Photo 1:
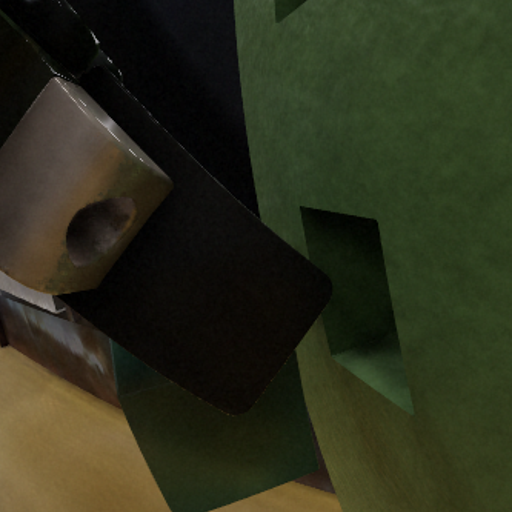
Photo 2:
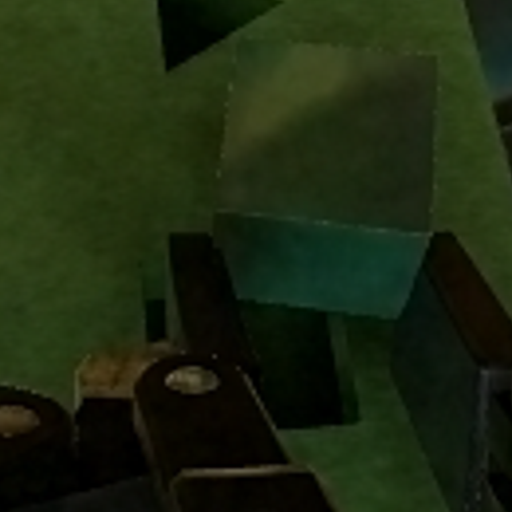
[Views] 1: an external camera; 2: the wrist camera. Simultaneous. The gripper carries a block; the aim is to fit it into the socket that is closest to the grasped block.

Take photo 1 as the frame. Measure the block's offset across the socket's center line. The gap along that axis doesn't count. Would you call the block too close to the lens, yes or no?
No

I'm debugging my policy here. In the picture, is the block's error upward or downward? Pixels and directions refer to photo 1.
Downward

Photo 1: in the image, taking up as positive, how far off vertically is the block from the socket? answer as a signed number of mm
-6.2 mm
